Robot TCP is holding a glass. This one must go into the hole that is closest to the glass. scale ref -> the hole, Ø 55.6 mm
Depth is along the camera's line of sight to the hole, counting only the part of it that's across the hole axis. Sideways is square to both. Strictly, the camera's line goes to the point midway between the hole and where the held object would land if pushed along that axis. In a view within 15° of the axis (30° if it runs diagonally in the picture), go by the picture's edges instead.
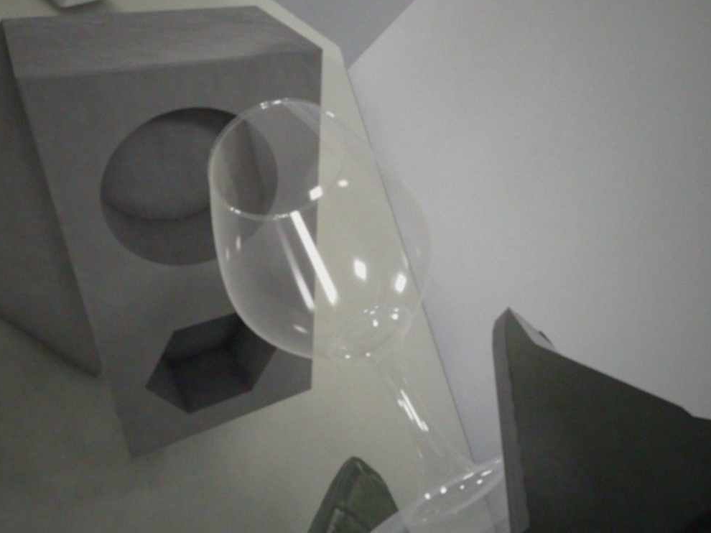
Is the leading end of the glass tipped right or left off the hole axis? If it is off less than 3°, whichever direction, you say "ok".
Right
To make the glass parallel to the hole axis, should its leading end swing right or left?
Left
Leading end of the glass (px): (280, 162)
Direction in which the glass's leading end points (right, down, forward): [-0.40, -0.68, 0.61]
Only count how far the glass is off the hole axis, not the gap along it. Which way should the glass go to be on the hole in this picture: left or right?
left
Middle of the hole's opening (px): (196, 192)
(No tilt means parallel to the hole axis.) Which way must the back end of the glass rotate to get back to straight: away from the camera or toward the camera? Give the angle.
Toward the camera, 5°
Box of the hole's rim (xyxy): [99, 107, 277, 265]
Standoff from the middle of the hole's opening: 7.5 mm
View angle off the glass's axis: 40°
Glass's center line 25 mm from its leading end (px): (306, 212)
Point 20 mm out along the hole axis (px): (216, 224)
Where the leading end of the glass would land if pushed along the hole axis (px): (270, 152)
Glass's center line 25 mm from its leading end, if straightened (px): (315, 200)
